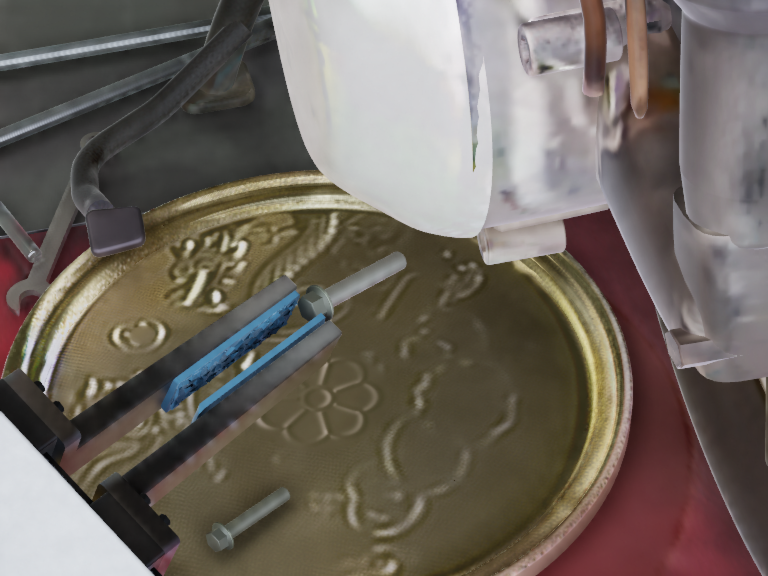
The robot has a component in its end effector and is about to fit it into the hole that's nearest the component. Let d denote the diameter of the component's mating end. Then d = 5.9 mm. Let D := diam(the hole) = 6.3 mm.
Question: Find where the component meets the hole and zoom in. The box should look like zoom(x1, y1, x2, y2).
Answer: zoom(240, 80, 530, 370)
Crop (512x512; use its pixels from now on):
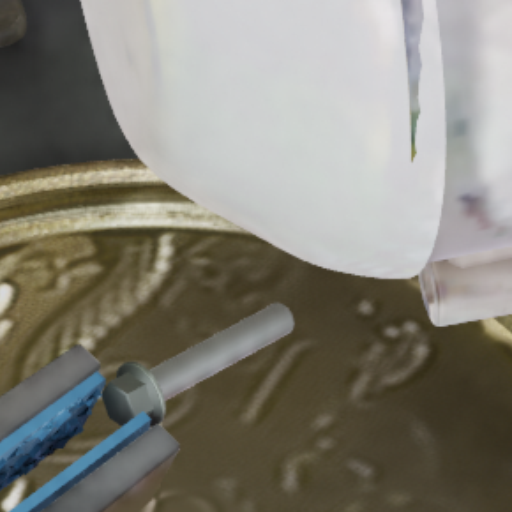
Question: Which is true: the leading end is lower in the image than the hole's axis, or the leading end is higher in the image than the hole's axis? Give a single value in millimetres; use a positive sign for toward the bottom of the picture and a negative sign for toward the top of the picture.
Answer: 0.5
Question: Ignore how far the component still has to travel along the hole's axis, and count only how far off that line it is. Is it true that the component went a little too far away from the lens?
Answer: No
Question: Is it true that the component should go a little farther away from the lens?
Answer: Yes
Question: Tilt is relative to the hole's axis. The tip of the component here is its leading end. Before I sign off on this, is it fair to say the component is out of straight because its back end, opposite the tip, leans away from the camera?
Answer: No
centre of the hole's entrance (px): (428,286)
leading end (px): (284,316)
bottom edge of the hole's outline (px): (431,304)
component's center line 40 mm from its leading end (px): (116,407)
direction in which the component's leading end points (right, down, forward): [0.73, -0.40, 0.56]
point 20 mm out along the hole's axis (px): (322,306)
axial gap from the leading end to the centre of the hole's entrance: 28.6 mm
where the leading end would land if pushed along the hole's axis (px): (438,287)
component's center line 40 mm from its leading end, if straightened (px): (65,358)
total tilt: 30°
